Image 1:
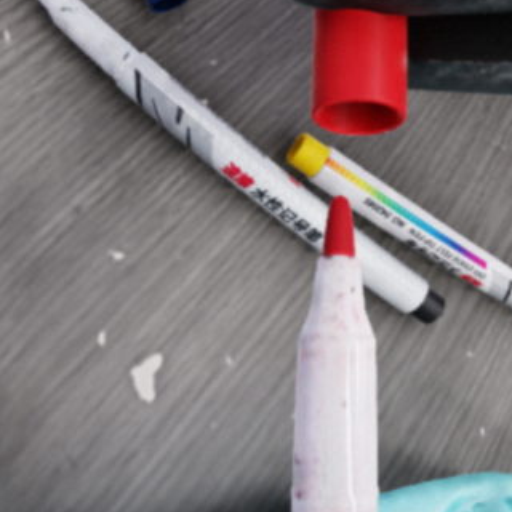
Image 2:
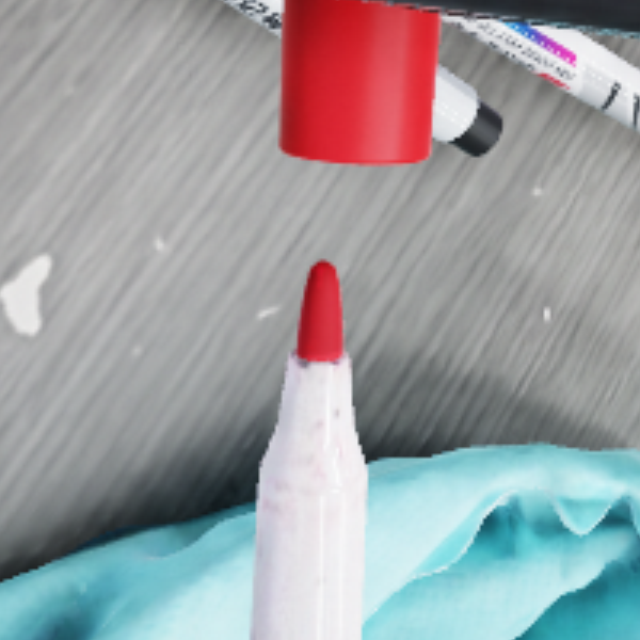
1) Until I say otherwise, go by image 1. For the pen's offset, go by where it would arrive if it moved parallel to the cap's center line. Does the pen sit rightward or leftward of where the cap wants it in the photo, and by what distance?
Leftward, 1.8 mm
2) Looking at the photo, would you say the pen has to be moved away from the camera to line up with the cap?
No
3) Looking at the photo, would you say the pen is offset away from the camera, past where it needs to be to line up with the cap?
Yes
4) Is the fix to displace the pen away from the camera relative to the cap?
No
